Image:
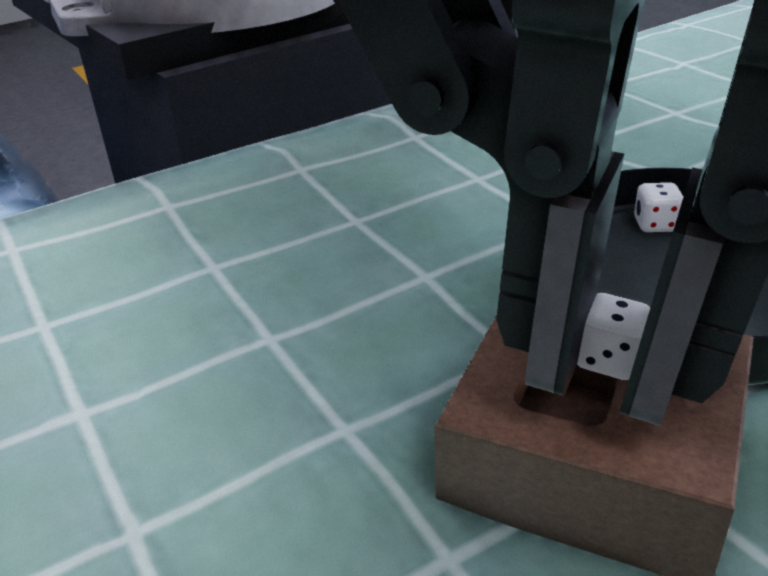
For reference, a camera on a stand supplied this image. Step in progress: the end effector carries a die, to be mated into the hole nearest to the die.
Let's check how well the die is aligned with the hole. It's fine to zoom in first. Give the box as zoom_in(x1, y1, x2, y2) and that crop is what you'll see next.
zoom_in(410, 230, 720, 540)
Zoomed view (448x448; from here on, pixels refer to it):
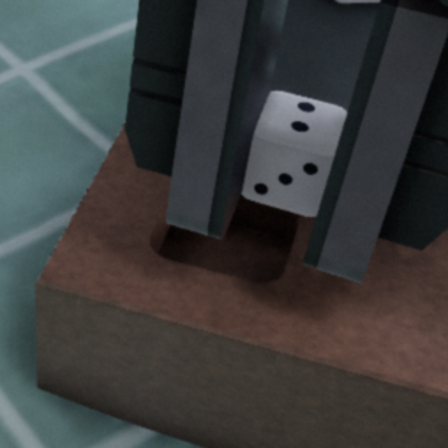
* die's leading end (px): (284, 188)
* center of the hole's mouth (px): (225, 227)
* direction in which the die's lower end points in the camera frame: [-0.03, 0.82, 0.57]
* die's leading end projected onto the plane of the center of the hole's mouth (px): (280, 222)
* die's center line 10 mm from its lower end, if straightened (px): (293, 125)
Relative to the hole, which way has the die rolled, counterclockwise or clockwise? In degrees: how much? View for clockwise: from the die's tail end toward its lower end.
1 deg counterclockwise
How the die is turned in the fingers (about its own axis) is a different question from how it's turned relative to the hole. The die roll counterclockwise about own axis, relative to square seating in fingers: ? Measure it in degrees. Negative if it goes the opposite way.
1
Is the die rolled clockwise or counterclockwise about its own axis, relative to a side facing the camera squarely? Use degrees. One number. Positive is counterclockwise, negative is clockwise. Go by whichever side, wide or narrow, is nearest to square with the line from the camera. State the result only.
-2
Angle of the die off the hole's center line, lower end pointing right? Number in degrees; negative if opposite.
-5
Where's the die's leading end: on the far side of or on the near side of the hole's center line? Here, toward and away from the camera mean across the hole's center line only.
far side
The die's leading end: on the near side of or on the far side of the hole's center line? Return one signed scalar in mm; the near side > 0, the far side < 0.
-2.6
